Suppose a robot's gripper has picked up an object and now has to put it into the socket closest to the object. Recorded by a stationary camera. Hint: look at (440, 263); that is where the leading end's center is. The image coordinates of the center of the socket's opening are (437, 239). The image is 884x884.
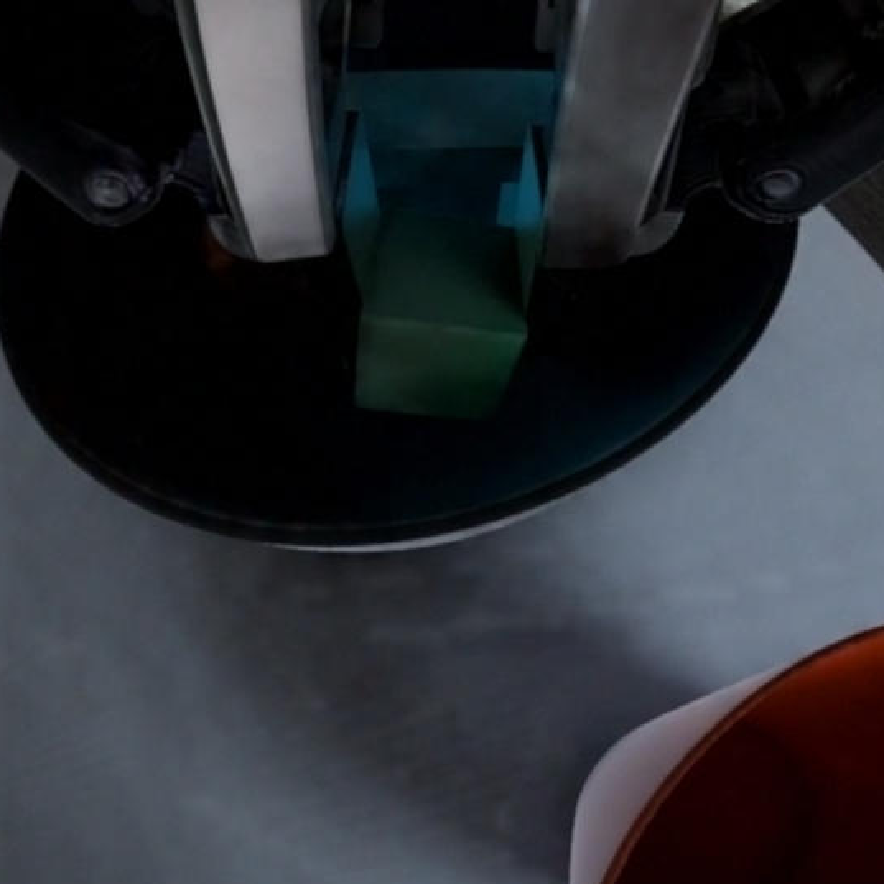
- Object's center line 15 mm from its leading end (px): (435, 326)
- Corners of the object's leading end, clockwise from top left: (380, 202), (524, 225), (491, 315), (368, 299)
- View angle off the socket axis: 49°
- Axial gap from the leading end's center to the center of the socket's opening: 0.45 cm
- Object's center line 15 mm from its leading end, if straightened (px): (447, 331)
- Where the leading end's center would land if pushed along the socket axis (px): (439, 245)
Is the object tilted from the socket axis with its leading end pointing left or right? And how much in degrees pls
7° right
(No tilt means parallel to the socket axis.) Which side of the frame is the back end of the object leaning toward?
Left
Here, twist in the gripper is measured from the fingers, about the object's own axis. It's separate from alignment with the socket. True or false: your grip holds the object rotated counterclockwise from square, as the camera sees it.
False
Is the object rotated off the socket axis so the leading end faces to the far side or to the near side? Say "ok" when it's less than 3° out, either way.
Far side
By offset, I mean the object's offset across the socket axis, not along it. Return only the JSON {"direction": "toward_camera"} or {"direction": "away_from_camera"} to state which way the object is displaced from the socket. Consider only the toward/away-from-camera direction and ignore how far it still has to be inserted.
{"direction": "away_from_camera"}
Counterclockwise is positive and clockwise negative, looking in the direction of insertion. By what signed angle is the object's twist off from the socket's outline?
-8°
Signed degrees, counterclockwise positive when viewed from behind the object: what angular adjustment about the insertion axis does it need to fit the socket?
+8
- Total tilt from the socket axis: 10°
